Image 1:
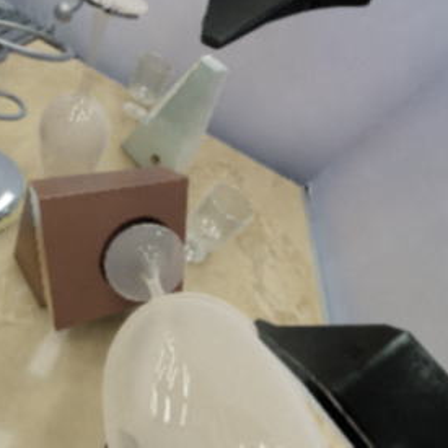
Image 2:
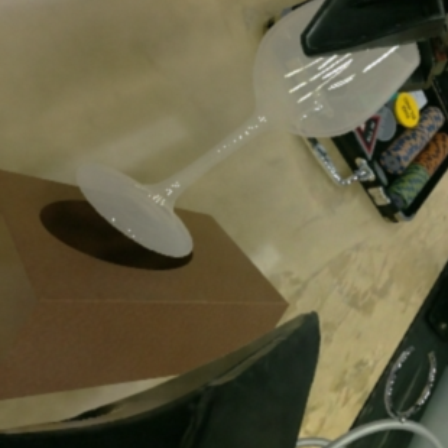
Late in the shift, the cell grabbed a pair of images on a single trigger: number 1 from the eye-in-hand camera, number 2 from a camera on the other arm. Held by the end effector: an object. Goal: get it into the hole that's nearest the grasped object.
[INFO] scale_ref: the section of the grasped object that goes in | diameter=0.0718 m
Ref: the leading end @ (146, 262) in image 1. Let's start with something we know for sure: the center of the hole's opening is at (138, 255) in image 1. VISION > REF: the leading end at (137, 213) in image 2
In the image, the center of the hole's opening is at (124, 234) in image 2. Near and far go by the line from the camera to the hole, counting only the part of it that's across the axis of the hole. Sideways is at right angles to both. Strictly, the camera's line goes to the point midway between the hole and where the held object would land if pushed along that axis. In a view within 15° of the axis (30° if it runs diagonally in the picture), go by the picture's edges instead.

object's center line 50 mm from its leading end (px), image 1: (155, 289)
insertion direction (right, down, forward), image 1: [-0.45, -0.33, 0.83]
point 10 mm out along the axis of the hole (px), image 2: (133, 220)
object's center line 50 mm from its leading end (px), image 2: (207, 161)
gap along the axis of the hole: 15.2 mm
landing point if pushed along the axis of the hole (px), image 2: (124, 234)
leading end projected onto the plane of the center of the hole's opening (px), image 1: (138, 255)

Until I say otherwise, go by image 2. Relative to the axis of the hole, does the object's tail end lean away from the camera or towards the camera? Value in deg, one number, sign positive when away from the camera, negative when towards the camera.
1

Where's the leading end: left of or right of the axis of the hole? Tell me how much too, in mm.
0.0 mm

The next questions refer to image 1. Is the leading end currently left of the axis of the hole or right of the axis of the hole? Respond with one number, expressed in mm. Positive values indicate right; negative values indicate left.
0.0

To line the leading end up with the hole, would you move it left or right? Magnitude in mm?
0.0 mm
